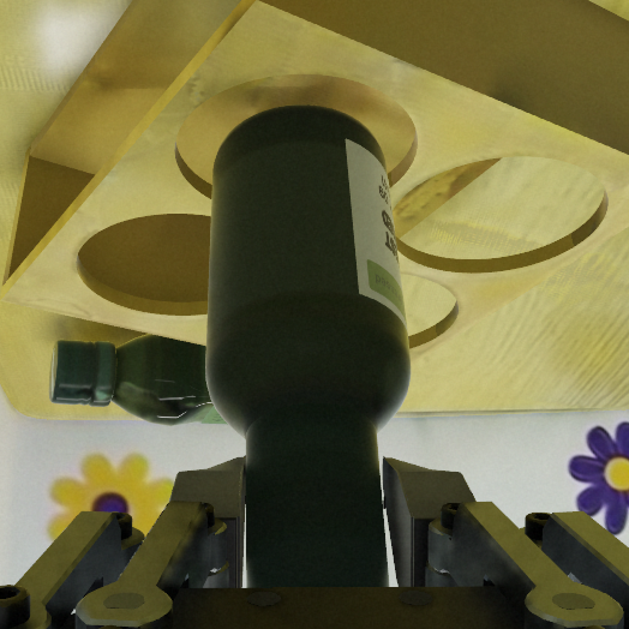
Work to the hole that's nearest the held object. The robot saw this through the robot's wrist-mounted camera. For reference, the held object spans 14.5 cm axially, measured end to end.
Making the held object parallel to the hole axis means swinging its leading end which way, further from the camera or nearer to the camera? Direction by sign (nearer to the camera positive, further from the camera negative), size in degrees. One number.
9
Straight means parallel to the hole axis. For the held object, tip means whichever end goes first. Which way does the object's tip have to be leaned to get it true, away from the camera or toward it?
Toward
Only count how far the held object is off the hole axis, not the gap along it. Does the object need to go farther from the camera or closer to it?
Farther from the camera, by 7.3 mm.
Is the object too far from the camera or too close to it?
Too close to the camera, by 7.3 mm.
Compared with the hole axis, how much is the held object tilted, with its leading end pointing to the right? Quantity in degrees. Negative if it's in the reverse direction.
0
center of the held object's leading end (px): x=298, y=158
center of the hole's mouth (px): x=296, y=152
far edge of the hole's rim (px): x=299, y=217
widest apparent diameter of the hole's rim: 244 px
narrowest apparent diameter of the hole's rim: 142 px
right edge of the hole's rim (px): x=418, y=146
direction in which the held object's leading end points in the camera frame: [-0.02, -0.72, 0.69]
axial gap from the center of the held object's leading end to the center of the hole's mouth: 7.4 mm
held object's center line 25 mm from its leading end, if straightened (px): x=302, y=236
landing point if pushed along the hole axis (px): x=297, y=137
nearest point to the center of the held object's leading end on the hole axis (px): x=297, y=174
